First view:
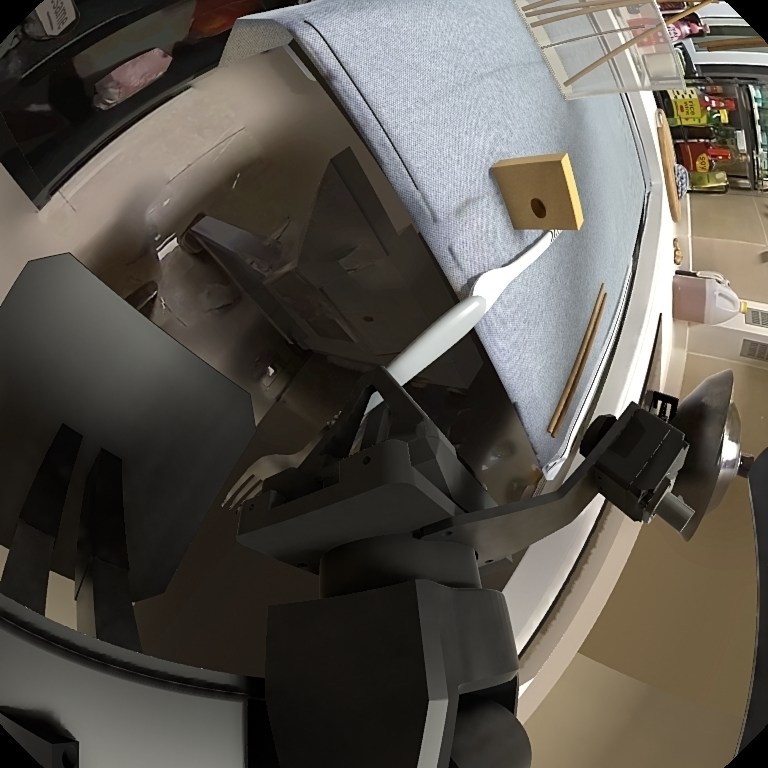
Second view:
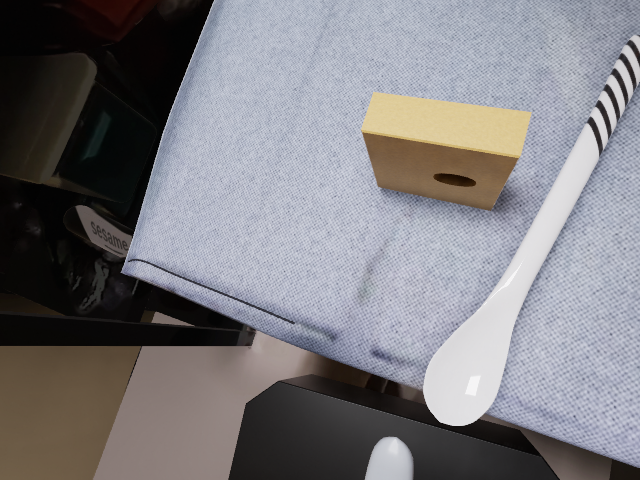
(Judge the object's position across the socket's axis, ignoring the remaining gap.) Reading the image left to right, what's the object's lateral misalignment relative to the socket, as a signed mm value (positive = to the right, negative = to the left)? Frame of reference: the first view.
+4.4 mm

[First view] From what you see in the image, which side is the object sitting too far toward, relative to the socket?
The right

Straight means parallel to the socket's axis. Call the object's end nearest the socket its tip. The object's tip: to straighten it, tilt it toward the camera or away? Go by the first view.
Away, by 20°.

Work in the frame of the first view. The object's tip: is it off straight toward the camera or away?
Toward, by 20°.

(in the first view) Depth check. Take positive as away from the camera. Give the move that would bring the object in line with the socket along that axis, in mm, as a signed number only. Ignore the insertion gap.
-2.4

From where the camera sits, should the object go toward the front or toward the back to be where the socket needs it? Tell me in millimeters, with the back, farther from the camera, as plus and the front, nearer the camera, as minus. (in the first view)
-2.4 mm

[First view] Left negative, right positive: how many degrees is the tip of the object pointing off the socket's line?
14°

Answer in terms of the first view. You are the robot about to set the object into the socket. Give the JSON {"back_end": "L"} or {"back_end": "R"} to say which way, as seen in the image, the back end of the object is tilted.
{"back_end": "L"}

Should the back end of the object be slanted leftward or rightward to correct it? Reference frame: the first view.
It should be slanted rightward.
